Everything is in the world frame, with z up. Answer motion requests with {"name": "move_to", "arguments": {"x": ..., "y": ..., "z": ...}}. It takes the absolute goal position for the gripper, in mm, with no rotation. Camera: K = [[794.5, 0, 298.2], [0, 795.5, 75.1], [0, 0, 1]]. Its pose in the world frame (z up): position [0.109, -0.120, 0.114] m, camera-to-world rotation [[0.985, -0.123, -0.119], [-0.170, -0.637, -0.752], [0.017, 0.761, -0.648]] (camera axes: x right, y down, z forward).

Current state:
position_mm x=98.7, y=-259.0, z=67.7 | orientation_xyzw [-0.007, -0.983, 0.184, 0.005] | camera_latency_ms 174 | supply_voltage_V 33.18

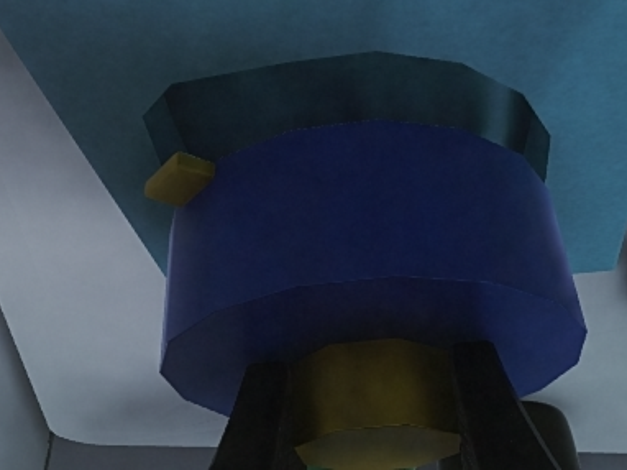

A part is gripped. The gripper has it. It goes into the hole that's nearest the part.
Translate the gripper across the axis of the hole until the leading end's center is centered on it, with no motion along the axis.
{"name": "move_to", "arguments": {"x": 99.6, "y": -253.9, "z": 67.7}}

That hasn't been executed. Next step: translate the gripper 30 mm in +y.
{"name": "move_to", "arguments": {"x": 98.7, "y": -229.0, "z": 67.7}}

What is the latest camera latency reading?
174 ms
